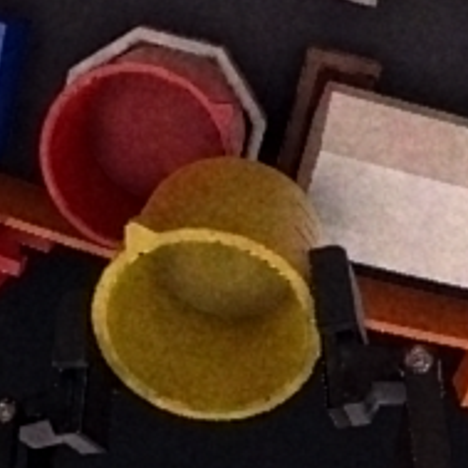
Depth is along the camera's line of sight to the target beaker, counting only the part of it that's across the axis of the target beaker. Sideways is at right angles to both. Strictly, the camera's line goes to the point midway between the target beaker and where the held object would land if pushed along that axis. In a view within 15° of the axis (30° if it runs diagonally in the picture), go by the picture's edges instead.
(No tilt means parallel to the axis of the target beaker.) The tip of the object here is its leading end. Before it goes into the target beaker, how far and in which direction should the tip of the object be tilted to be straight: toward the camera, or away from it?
4.4° away from the camera

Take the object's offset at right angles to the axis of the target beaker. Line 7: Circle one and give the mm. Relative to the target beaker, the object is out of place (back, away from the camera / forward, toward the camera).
Back, away from the camera, 3 mm

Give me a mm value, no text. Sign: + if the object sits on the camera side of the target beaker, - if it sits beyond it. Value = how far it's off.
-3

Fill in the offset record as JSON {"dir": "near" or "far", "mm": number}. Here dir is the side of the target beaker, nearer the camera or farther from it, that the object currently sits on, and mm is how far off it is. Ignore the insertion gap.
{"dir": "far", "mm": 3}

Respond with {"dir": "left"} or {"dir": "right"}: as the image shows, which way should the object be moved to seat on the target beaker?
{"dir": "left"}

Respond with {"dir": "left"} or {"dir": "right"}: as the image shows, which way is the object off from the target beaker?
{"dir": "right"}

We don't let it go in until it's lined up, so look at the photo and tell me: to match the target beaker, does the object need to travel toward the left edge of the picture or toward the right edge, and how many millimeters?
Toward the left edge, 33 mm
